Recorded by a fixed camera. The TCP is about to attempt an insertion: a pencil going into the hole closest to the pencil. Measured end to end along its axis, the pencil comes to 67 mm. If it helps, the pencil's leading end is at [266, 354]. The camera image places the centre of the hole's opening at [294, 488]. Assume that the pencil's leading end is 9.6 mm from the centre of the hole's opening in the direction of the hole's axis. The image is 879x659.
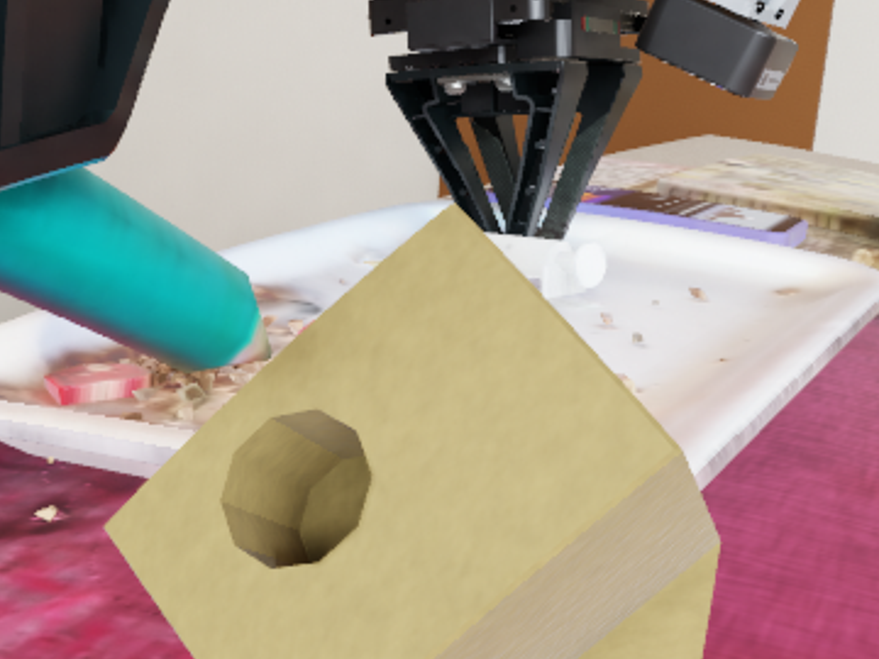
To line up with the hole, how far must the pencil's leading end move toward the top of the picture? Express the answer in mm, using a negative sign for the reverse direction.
-7.2
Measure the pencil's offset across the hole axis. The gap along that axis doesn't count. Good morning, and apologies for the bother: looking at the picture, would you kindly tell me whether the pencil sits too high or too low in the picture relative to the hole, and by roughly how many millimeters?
Too high, by 7.2 mm
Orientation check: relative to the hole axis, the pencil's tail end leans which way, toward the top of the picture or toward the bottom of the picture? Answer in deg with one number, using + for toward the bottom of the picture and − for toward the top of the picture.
3
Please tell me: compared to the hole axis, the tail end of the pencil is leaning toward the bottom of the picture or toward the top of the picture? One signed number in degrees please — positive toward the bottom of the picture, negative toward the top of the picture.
3
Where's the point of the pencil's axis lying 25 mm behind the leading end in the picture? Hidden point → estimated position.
[48, 237]
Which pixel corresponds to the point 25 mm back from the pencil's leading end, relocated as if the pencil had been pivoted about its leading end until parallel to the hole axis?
[48, 211]
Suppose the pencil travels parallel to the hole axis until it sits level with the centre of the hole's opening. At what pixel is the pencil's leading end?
[322, 392]
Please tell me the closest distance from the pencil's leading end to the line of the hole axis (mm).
7.5 mm
